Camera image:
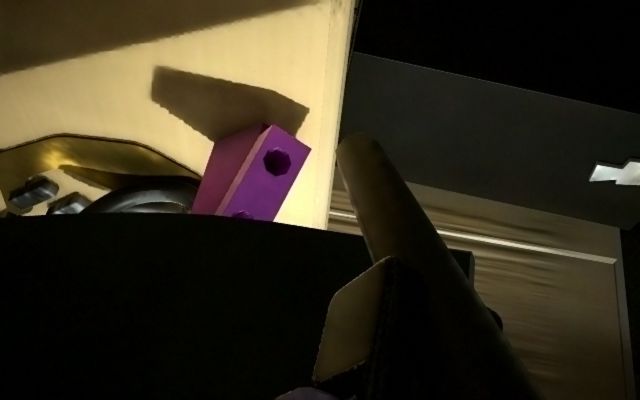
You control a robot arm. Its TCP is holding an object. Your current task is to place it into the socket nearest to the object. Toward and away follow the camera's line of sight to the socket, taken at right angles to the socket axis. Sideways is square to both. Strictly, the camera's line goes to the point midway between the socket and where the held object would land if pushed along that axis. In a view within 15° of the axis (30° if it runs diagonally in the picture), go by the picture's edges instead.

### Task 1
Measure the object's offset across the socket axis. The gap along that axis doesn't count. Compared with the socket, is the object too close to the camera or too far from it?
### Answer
Too close
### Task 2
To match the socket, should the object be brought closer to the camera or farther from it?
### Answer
Farther
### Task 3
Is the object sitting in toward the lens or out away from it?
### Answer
in
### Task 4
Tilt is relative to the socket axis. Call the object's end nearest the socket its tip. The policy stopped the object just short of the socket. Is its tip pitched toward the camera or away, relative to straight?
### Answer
Its tip is pitched away from the camera.
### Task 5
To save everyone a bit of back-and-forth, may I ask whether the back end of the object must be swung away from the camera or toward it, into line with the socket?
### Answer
Away
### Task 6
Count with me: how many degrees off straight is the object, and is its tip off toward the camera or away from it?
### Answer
28 degrees, away from the camera.
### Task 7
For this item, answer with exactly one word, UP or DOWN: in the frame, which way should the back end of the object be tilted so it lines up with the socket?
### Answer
UP
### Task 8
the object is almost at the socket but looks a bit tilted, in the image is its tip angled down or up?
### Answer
its tip is angled up.
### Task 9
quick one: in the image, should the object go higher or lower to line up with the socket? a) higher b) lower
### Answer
b
